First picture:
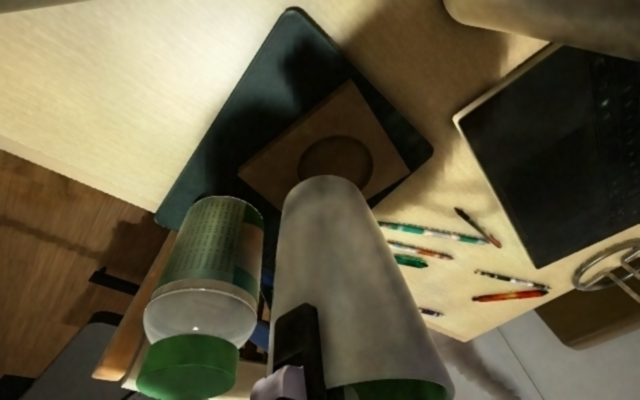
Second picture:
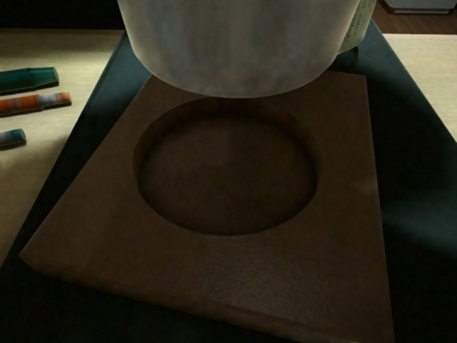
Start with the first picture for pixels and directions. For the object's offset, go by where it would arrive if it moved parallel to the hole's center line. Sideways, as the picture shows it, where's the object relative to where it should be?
Too far left

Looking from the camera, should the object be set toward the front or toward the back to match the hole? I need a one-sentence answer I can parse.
It should be set toward the front.

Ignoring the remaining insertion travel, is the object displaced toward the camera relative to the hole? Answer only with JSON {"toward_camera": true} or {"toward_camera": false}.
{"toward_camera": false}
